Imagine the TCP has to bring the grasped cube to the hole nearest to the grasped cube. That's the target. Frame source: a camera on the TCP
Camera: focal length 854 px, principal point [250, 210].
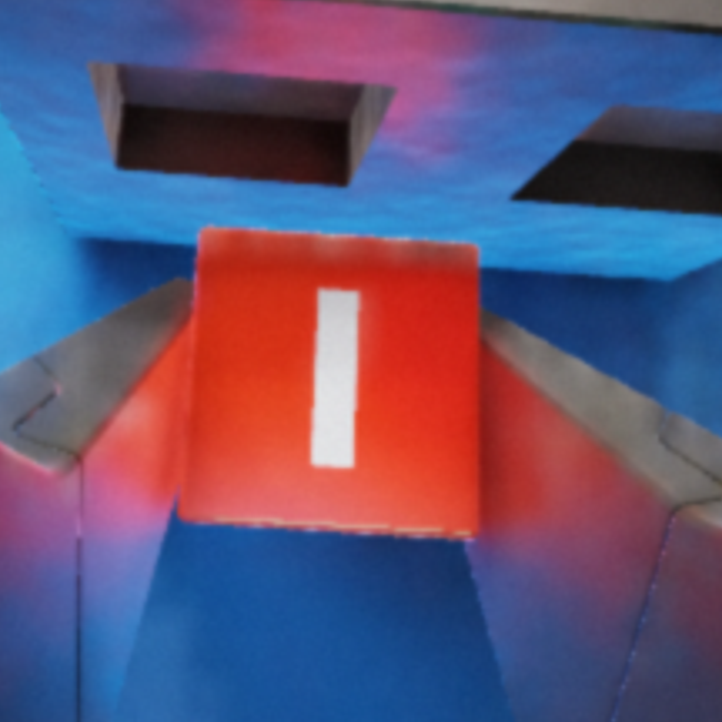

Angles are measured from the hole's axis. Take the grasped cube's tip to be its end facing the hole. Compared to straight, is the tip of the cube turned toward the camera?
Yes
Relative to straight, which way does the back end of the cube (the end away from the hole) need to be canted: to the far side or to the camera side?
Camera side
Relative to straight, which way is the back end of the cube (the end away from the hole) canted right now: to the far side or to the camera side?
Far side
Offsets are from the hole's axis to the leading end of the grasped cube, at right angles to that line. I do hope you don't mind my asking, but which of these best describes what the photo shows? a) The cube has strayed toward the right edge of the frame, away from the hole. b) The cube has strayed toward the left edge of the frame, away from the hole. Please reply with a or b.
a
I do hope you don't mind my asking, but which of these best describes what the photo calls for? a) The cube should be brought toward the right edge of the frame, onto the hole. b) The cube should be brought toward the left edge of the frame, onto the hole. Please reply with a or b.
b
